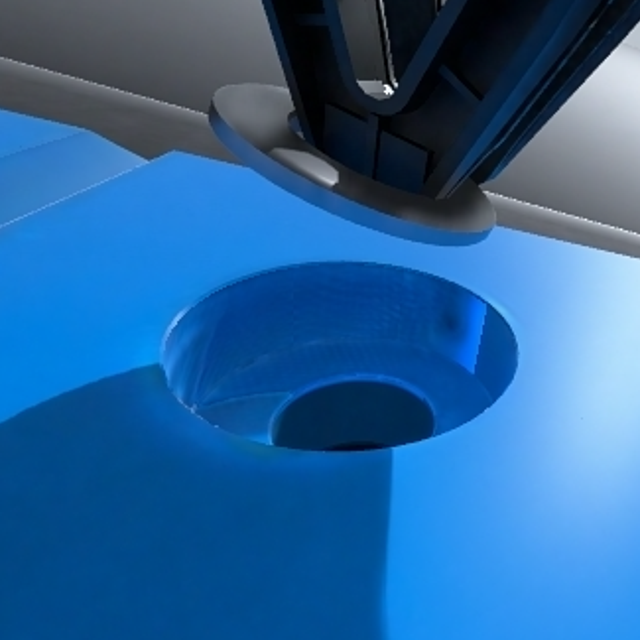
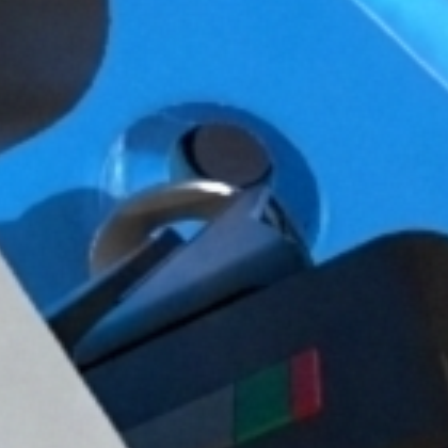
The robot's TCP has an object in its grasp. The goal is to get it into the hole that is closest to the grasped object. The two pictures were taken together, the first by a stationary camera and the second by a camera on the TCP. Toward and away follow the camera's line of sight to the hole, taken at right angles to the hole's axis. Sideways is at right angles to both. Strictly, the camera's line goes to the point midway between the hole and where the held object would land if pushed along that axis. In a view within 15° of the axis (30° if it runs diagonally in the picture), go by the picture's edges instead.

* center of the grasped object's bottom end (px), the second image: (186, 258)
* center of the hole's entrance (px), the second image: (207, 208)
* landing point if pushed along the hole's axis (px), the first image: (357, 328)
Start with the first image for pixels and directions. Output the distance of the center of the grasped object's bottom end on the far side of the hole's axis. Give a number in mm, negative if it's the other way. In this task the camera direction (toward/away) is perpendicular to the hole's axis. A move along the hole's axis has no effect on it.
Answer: +1.9
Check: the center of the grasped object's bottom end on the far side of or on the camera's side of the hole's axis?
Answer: far side
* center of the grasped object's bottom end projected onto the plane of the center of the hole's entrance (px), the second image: (207, 198)
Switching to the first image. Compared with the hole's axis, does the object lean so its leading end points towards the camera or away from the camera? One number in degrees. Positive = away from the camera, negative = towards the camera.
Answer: -1.8
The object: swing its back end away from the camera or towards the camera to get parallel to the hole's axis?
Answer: towards
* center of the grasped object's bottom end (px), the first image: (367, 174)
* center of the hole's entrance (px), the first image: (364, 336)
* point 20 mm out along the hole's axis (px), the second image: (188, 264)
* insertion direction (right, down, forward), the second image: [0.10, -0.47, 0.88]
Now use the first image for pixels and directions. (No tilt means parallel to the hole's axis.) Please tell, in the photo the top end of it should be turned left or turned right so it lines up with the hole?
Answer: left
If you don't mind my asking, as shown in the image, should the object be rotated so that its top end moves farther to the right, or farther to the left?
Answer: Its top end should move 16.9° farther to the left.
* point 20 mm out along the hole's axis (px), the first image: (374, 196)
